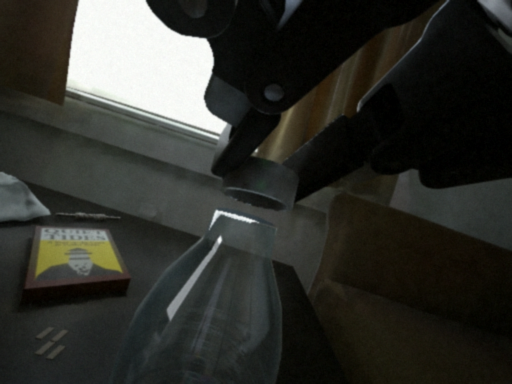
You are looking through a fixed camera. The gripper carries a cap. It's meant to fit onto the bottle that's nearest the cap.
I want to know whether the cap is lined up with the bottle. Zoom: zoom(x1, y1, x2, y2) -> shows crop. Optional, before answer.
zoom(170, 150, 300, 280)
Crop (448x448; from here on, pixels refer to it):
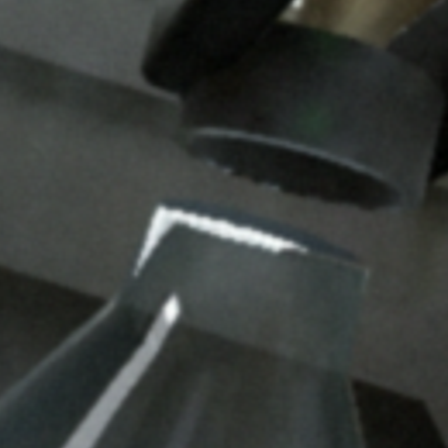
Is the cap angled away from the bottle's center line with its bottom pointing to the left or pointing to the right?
right
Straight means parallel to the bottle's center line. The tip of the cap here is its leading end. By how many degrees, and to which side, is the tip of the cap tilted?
2° to the right
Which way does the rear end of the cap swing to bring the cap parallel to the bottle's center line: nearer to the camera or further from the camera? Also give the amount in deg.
nearer, 15°
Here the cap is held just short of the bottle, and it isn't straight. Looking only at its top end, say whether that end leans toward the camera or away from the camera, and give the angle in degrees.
Away from the camera, 15°
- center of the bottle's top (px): [264, 234]
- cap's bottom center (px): [295, 174]
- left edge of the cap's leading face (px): [172, 139]
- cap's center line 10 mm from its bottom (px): [317, 94]
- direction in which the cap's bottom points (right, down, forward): [-0.26, 0.94, -0.22]
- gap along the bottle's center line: 7.6 mm
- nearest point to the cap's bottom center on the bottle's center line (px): [284, 171]
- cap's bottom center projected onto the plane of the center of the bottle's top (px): [275, 236]
